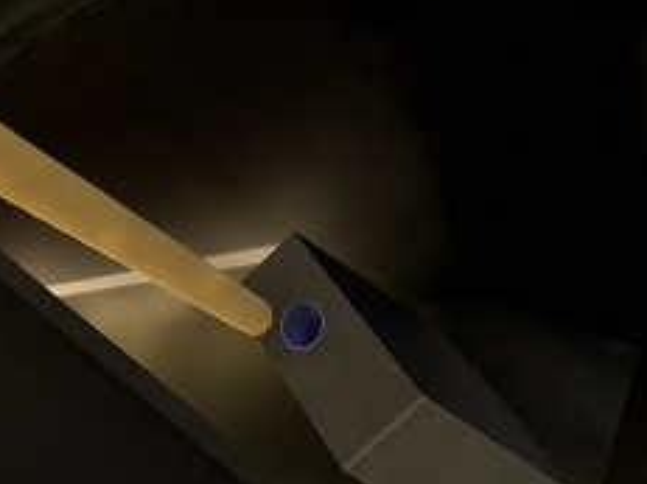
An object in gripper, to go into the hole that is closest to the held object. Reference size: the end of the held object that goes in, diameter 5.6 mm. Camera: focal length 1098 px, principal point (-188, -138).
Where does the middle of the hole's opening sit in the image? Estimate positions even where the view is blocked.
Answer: (301, 325)

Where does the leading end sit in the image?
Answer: (256, 317)

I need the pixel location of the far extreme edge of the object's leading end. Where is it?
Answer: (239, 306)

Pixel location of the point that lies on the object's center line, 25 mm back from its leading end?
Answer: (183, 272)

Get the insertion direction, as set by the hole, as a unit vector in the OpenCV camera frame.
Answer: [0.78, 0.55, 0.30]

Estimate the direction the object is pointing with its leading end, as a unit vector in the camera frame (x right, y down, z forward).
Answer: [0.62, 0.48, 0.61]

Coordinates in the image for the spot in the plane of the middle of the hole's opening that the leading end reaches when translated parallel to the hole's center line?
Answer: (275, 329)

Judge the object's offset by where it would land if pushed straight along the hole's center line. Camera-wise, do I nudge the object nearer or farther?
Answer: nearer

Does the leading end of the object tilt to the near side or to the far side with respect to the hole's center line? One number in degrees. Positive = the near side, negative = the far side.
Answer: -20
